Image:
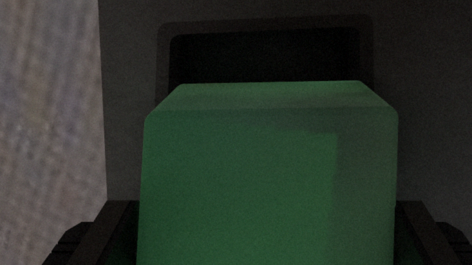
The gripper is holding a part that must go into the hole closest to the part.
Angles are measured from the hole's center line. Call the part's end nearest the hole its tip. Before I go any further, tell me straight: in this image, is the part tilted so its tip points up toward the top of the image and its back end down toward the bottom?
Yes
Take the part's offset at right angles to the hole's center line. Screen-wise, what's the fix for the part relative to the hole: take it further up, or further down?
Take it further up on the screen.
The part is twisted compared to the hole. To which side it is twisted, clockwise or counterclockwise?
Clockwise
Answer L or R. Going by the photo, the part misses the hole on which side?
R
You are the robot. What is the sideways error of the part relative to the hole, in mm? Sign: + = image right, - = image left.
+0.6 mm
